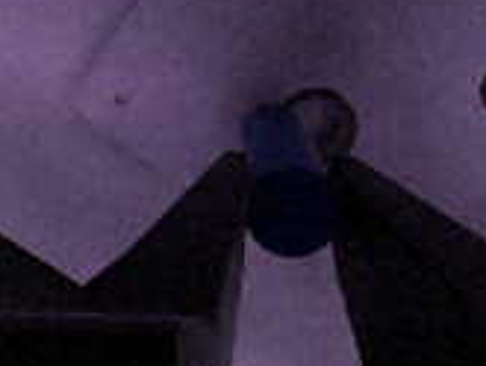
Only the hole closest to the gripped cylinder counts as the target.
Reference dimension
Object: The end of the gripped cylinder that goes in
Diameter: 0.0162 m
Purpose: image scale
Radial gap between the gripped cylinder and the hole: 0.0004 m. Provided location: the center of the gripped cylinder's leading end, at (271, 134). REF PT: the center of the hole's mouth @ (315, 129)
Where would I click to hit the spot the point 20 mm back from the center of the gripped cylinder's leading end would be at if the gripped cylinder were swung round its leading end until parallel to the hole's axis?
(277, 165)
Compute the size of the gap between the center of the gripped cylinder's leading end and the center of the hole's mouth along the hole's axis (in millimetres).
3 mm
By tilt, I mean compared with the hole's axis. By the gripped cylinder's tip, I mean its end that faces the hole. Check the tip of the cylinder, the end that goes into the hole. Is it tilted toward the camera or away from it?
Away from it
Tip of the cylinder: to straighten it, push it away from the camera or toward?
Toward
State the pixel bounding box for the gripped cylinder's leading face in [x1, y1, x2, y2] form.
[239, 103, 302, 164]
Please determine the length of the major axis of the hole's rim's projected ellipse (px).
66 px
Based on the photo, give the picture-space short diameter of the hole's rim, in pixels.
62 px
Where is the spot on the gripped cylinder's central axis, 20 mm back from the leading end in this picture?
(277, 158)
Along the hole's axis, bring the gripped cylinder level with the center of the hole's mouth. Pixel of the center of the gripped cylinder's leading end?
(270, 130)
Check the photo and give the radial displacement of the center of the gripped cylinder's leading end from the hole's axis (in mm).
12 mm
